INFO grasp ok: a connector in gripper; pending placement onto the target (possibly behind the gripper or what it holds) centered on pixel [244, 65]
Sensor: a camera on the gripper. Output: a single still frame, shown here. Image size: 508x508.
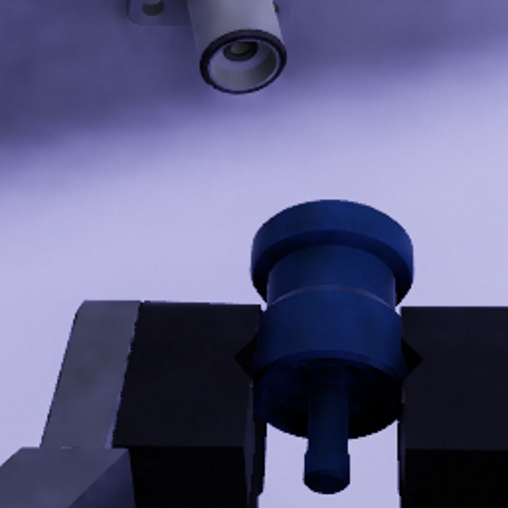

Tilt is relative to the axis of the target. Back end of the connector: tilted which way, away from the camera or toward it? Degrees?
Toward the camera, 2°

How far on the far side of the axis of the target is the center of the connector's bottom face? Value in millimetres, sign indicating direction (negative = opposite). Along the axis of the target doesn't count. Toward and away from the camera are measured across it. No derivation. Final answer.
2

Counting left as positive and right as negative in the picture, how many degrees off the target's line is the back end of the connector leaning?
13°

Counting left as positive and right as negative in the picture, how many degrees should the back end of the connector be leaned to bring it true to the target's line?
-13°

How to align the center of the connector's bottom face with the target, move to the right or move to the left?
left
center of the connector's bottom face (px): x=332, y=248
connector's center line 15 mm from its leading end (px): x=328, y=403
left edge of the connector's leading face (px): x=253, y=254
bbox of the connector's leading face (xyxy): [251, 196, 413, 296]
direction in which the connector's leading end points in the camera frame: [0.02, -0.69, 0.72]
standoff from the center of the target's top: 22 mm
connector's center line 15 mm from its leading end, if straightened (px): x=372, y=400
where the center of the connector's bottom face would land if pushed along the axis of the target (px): x=286, y=72
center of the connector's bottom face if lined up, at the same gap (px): x=285, y=243
